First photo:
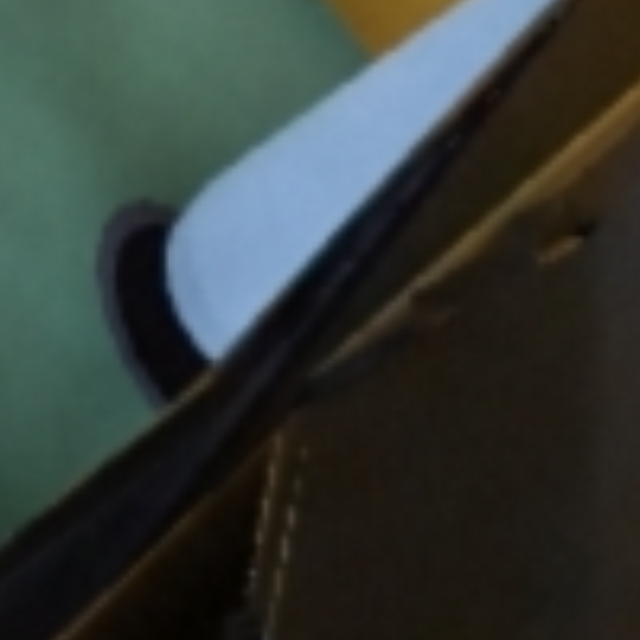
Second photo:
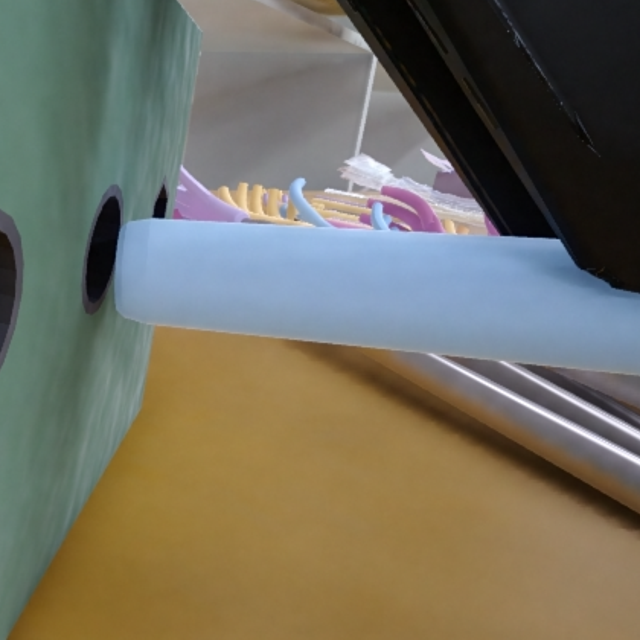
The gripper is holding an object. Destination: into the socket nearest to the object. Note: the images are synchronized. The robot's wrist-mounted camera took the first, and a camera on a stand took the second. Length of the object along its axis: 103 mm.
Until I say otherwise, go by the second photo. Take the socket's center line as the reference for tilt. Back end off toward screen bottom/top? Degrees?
Toward screen top, 8°
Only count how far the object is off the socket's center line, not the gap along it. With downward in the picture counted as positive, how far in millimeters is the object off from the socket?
+1.9 mm
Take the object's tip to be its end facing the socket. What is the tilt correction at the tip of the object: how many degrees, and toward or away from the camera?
6° away from the camera
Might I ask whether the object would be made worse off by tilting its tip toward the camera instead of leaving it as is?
Yes
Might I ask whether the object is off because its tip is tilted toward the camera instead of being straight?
Yes
